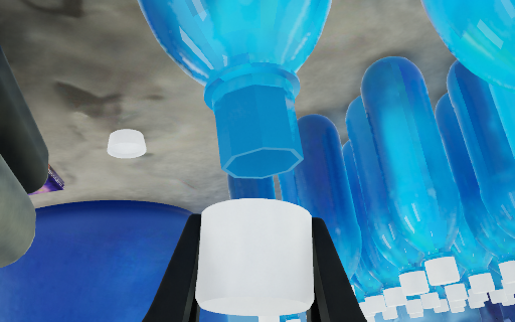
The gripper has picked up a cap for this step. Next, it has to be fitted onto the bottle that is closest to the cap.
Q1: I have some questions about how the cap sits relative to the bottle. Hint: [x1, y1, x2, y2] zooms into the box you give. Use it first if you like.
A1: [90, 52, 360, 322]
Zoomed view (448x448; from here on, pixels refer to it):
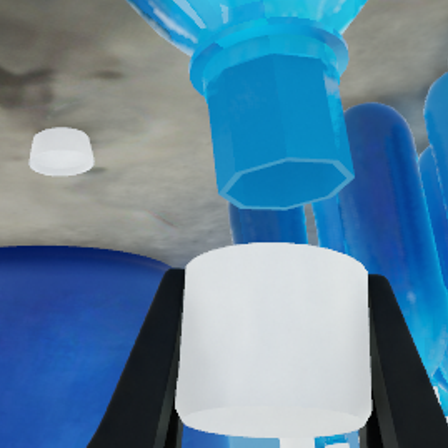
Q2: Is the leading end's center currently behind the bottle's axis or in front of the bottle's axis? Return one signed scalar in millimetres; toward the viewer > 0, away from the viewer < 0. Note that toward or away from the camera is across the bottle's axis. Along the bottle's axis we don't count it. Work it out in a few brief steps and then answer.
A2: Leading end at (276, 276), bottle at (286, 185)
Gap along the axis ≈ 18.8 mm
Pushed straight on, it lands at (262, 174)
Its miss has a component of 14.7 px toward the viewer
Scale that way ≈ 2.1 px/mm
Offset = 14.7 / 2.1 = 7.0 mm
=> 7.0
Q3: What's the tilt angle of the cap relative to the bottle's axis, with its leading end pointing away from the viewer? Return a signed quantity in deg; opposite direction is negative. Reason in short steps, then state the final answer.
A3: Leading end at (276, 276)
20 mm back along its center line: (273, 397)
If it were straight, that would be at (292, 397)
The difference has a component of 1.3 px toward the viewer
At about 0.86 px/mm, that's 1.3 / 0.86 = 1.5 mm
Its back end leans asin(1.5 / 20) = 4° that way, so its leading end points away from the viewer
=> 4
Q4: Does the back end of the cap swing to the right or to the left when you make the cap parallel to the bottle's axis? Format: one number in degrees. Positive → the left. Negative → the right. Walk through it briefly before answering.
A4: Leading end at (276, 276)
20 mm back along its center line: (273, 397)
If it were straight, that would be at (292, 397)
The difference has a component of 18.2 px to the left
At about 6.3 px/mm, that's 18.2 / 6.3 = 2.9 mm
Its back end leans asin(2.9 / 20) = 8° that way, so its leading end points to the right
=> -8
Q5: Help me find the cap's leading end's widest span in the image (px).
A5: 183
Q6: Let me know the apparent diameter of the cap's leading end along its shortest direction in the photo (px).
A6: 62
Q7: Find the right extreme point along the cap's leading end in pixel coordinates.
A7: (367, 276)
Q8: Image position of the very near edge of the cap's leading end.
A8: (270, 242)
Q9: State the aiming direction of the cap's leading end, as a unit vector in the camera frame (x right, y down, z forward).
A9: [0.02, -0.90, 0.44]
